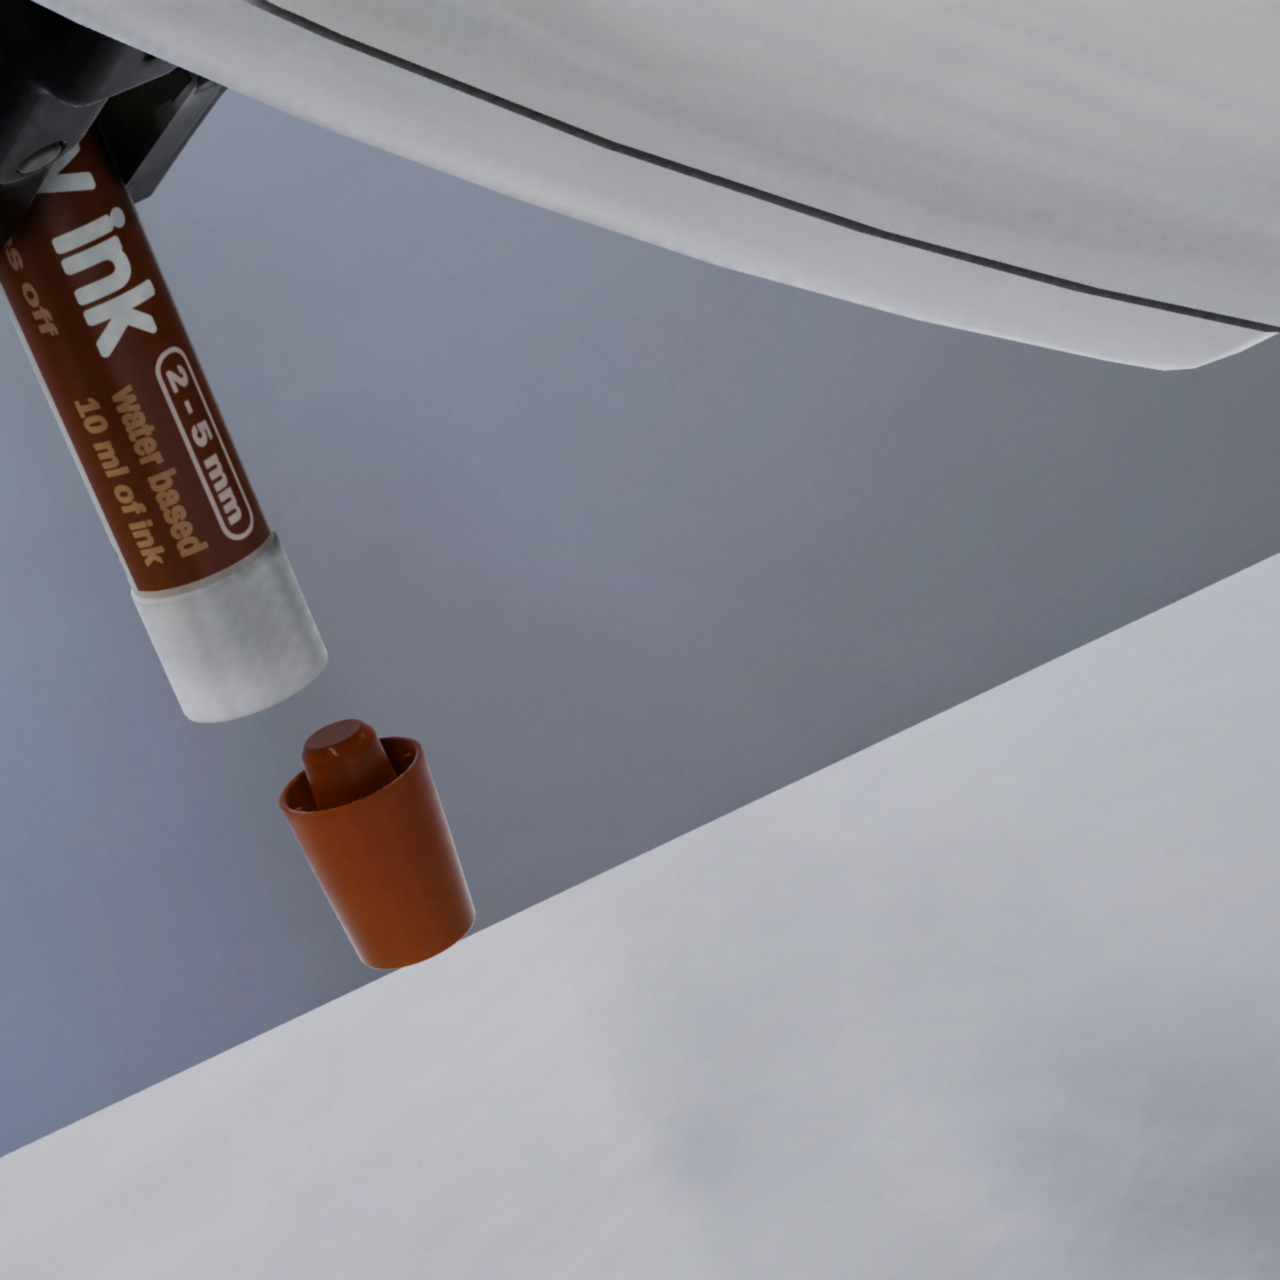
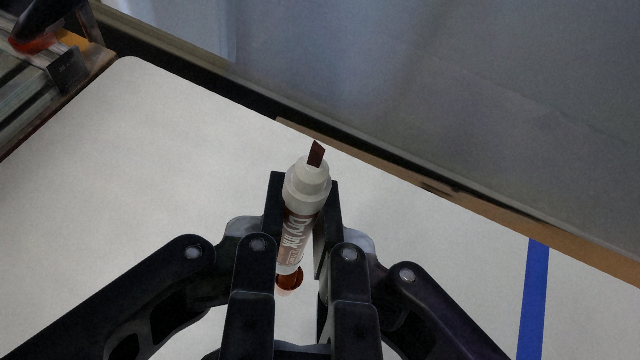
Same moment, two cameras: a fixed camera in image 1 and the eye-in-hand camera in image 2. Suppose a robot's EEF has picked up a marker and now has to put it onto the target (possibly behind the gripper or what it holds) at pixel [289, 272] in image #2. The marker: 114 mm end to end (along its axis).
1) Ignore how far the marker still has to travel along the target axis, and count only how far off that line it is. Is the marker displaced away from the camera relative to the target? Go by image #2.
Yes
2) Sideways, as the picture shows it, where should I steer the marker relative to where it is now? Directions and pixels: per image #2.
Further right
